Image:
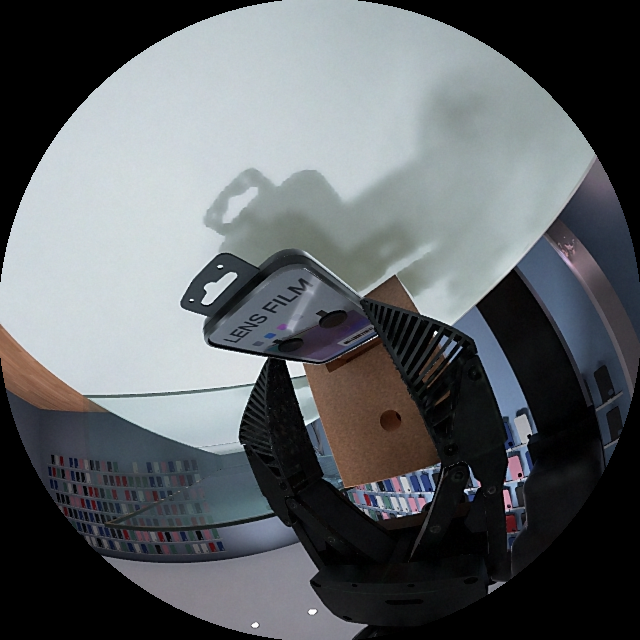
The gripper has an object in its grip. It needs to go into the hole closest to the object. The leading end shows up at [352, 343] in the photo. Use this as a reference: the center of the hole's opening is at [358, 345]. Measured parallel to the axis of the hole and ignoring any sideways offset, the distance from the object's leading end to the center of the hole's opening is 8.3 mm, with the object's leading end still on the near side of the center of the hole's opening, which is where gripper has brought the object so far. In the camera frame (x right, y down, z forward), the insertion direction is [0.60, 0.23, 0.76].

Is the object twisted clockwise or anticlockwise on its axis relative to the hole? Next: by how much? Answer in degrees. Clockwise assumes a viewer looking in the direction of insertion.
Clockwise, 2 degrees

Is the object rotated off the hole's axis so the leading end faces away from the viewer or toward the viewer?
Away

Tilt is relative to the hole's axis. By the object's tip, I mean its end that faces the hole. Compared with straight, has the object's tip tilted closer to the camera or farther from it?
Farther from the camera.

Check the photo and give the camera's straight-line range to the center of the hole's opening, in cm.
15.4 cm

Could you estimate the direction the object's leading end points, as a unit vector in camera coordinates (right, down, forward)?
[0.55, 0.24, 0.80]

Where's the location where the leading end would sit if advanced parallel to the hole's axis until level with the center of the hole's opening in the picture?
[358, 344]

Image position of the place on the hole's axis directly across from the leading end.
[352, 343]
